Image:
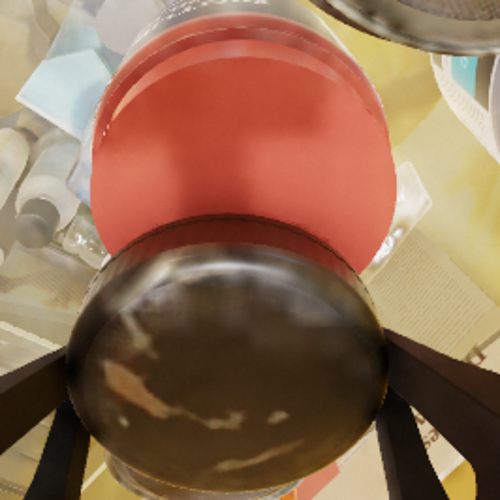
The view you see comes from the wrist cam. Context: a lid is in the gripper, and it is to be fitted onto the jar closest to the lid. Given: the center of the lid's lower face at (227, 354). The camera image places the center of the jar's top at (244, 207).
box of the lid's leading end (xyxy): [76, 214, 378, 454]
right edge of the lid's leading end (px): (376, 352)
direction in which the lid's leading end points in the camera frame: [0.05, -0.62, 0.78]
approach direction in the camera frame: [0.04, -0.73, 0.68]
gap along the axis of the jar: 8.1 mm
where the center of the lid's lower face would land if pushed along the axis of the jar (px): (227, 329)
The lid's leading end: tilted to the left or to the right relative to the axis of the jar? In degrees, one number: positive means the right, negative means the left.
-0.1
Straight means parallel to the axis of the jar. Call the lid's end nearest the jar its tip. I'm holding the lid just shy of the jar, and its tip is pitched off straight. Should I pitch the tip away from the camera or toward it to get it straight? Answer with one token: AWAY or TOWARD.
TOWARD
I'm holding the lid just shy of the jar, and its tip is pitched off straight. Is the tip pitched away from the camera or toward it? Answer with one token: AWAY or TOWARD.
AWAY
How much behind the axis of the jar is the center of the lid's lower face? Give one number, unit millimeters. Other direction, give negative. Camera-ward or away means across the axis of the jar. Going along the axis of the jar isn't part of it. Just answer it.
33.5
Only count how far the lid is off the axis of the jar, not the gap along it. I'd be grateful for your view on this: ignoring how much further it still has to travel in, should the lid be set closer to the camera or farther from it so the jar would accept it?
closer
